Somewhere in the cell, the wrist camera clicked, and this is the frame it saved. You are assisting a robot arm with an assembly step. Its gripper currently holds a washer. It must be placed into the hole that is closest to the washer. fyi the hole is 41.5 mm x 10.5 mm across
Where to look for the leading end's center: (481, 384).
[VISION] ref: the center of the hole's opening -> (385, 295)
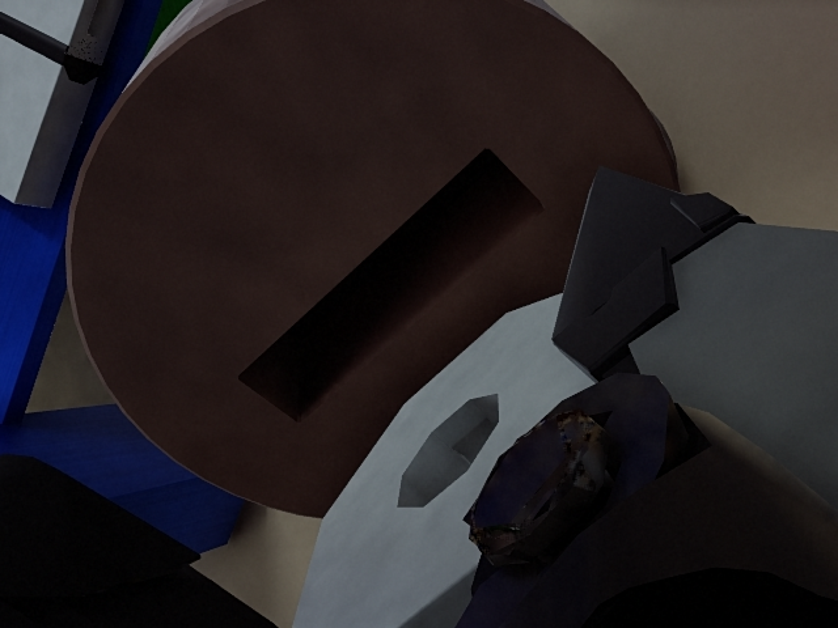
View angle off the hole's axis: 29°
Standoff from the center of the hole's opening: 9 mm
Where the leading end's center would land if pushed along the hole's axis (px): (470, 342)

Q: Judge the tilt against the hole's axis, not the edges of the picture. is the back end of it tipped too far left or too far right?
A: left
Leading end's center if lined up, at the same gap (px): (391, 335)
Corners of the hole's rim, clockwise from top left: (236, 377), (487, 146), (546, 208), (299, 423)
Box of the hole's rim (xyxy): [236, 146, 546, 423]
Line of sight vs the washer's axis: 27°

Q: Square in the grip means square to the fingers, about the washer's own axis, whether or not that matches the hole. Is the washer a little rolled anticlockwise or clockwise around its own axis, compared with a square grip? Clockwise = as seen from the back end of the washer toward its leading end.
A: Clockwise

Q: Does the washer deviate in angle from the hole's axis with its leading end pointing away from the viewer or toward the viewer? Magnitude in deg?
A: Away, 10°

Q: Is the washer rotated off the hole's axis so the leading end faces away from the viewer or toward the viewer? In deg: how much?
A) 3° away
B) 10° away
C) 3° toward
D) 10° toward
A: B

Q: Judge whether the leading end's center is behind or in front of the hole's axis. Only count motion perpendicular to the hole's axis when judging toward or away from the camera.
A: Behind

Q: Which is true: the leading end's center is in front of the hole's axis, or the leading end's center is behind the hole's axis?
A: Behind

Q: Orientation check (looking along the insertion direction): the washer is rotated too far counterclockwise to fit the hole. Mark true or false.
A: True

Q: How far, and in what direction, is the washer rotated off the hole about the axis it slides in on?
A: 2 degrees counterclockwise
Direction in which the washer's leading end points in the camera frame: [0.07, -0.38, 0.92]
